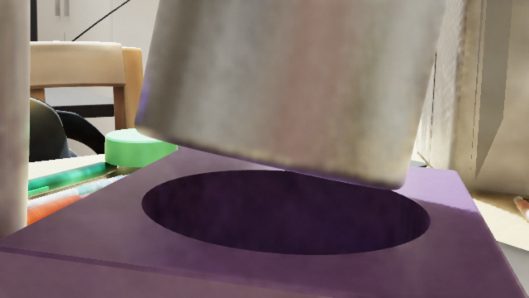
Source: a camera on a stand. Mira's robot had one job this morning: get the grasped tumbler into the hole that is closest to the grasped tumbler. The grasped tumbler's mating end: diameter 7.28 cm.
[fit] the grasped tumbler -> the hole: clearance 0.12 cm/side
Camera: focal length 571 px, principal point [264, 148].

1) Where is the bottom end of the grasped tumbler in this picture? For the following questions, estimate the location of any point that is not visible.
[267, 161]
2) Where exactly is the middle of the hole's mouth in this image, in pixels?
[285, 202]
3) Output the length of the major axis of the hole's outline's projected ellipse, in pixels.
289 px
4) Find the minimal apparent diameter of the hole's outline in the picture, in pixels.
83 px
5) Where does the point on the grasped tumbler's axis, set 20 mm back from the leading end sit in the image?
[283, 88]
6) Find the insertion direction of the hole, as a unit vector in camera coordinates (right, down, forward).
[-0.05, 0.98, 0.19]
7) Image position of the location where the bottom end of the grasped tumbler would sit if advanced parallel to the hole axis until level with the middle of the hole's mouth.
[265, 199]
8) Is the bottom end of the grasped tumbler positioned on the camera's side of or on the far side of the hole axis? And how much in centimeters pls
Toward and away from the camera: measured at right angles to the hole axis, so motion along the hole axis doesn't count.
far side, 0.16 cm
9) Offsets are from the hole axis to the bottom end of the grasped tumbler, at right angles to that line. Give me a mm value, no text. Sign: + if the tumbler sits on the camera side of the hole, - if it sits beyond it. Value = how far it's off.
-1.6
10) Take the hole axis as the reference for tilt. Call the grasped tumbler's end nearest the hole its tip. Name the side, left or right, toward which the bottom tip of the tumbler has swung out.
left
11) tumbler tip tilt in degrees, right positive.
-9
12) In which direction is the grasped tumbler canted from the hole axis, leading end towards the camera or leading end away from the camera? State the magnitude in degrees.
towards, 11 degrees
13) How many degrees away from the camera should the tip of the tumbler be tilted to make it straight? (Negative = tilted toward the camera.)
11°
